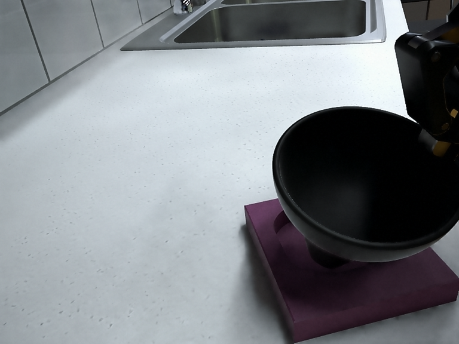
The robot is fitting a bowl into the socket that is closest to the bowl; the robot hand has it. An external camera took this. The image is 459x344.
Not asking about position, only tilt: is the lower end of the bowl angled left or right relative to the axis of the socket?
left
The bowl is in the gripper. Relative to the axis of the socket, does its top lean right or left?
right
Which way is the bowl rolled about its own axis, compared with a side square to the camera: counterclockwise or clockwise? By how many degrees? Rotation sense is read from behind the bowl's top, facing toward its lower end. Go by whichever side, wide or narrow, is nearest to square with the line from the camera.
34° counterclockwise
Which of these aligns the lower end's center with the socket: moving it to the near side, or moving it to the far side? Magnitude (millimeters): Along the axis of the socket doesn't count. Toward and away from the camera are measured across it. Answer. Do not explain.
2 mm to the far side
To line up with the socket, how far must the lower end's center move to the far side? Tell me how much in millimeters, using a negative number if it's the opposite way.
2
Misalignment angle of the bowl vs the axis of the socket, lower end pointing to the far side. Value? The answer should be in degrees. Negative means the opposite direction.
15
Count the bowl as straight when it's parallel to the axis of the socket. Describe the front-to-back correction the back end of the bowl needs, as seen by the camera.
Leaning away from the camera
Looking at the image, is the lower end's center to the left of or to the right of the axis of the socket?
right
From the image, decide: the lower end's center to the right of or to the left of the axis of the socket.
right
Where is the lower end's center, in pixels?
(348, 222)
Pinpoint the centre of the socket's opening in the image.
(331, 231)
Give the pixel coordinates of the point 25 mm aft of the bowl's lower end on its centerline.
(355, 201)
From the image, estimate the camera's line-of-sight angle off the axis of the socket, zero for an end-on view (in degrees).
50
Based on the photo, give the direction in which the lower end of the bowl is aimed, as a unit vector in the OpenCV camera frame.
[0.01, 0.66, 0.75]
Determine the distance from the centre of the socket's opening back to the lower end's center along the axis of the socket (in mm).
12
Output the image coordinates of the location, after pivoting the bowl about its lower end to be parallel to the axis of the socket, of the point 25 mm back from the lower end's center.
(349, 195)
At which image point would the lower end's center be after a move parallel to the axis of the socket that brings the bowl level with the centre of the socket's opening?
(347, 234)
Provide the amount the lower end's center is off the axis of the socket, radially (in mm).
12
